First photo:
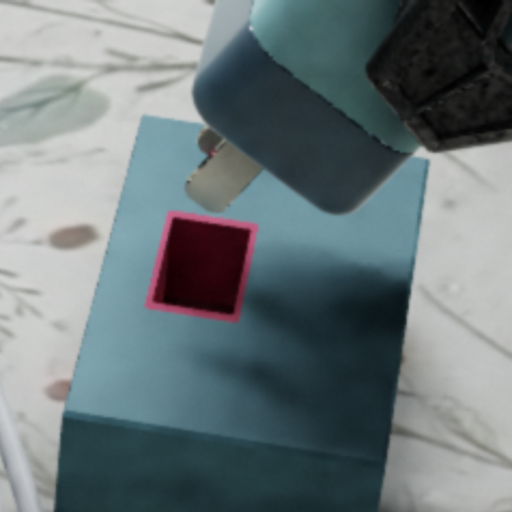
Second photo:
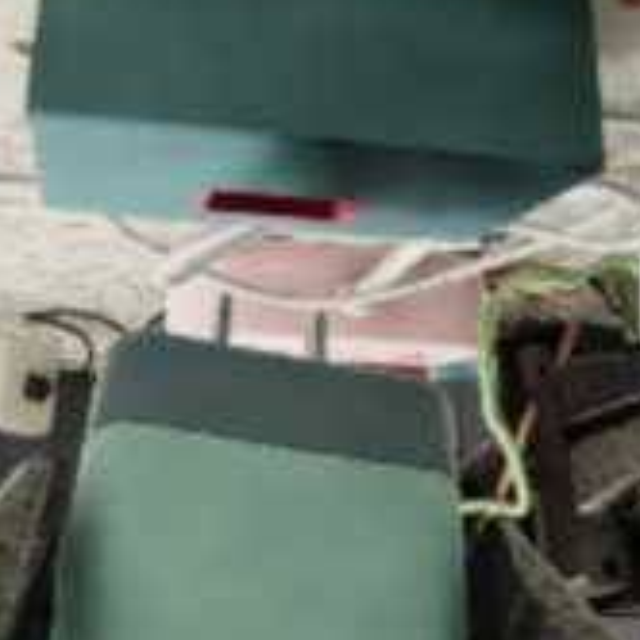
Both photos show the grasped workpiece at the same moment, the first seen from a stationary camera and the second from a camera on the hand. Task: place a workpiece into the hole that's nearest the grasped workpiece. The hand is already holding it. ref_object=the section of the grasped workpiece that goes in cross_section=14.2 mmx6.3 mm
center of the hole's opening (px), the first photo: (202, 265)
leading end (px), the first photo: (204, 179)
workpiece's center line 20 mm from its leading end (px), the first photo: (299, 77)
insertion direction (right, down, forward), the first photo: [-0.07, 0.75, 0.66]
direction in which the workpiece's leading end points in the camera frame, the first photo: [-0.59, 0.61, 0.52]
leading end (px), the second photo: (269, 311)
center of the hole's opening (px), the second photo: (276, 206)
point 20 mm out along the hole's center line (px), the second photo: (271, 353)
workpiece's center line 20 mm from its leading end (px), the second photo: (263, 437)
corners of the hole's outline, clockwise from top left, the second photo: (213, 190), (355, 202), (333, 221), (203, 210)
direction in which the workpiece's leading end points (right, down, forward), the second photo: [0.06, -0.68, 0.73]
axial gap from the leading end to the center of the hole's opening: 14.2 mm
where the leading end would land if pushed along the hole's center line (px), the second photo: (273, 208)
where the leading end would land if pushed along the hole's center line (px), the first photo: (194, 262)
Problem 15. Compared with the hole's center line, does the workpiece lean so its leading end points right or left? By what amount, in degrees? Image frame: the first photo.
32° left
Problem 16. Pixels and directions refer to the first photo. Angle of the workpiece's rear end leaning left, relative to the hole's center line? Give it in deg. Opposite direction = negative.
-32
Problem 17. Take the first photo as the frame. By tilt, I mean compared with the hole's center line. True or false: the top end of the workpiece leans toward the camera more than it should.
False
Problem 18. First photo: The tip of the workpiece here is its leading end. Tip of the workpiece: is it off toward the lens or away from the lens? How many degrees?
Toward the lens, 5°
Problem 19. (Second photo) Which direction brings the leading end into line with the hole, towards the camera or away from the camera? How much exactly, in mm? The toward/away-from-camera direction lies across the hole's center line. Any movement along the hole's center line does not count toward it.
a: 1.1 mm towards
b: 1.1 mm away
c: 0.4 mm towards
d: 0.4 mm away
a
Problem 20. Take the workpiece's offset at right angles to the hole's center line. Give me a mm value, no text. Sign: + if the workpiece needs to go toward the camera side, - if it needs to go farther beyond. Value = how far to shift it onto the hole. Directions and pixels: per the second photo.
1.1
